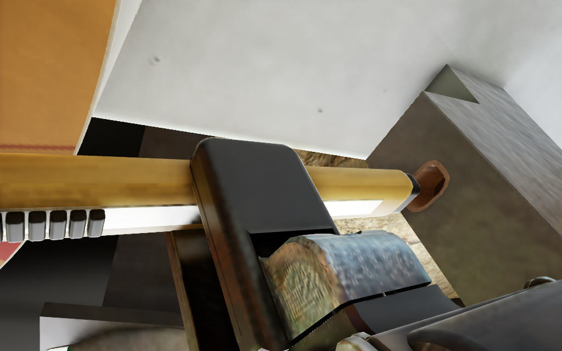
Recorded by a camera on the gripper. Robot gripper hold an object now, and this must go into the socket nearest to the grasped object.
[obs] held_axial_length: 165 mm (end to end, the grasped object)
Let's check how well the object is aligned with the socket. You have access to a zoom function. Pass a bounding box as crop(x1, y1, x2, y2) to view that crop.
crop(320, 70, 550, 300)
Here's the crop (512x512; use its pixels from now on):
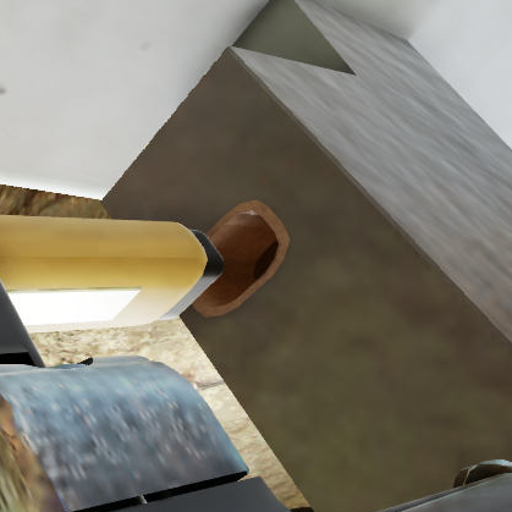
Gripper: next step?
Shift the object 1.8 mm toward the top of the picture and 4.6 mm away from the viewer. Then push it straight in.
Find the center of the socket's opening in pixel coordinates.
(230, 260)
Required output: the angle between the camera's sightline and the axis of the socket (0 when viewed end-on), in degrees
34
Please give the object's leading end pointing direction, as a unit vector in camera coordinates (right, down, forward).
[0.83, 0.02, 0.55]
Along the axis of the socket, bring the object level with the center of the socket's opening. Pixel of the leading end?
(260, 273)
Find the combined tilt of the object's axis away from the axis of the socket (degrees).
1
